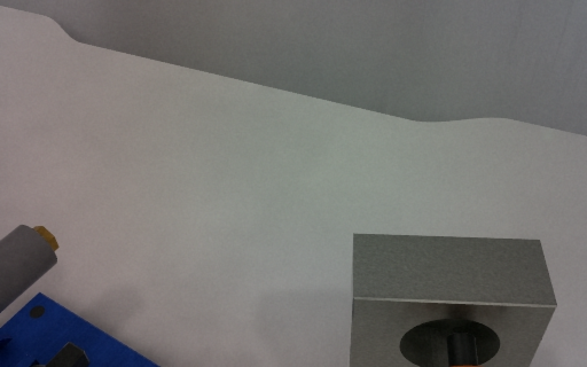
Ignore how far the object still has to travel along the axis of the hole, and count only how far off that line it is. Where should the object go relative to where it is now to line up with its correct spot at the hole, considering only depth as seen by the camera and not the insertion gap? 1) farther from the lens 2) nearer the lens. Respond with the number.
1
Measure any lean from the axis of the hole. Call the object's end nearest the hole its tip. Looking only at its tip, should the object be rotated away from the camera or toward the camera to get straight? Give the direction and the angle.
Away from the camera, 12°
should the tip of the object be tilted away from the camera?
yes
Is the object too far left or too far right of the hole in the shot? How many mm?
Right, 4 mm
